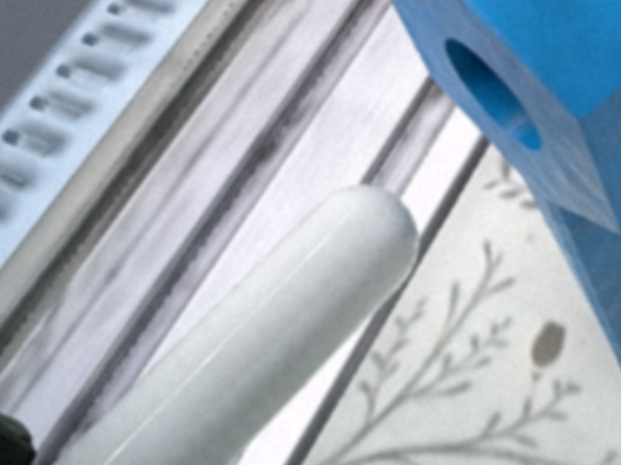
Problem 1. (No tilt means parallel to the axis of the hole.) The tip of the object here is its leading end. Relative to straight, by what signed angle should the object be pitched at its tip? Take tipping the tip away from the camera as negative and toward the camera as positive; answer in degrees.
-6°
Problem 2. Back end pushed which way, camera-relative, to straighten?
Toward the camera.
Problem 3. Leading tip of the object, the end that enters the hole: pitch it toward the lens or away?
Away
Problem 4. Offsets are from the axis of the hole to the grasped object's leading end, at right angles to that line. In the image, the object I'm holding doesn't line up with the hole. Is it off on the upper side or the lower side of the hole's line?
lower
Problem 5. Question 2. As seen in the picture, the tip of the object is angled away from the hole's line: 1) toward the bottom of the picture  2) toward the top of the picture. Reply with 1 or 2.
2
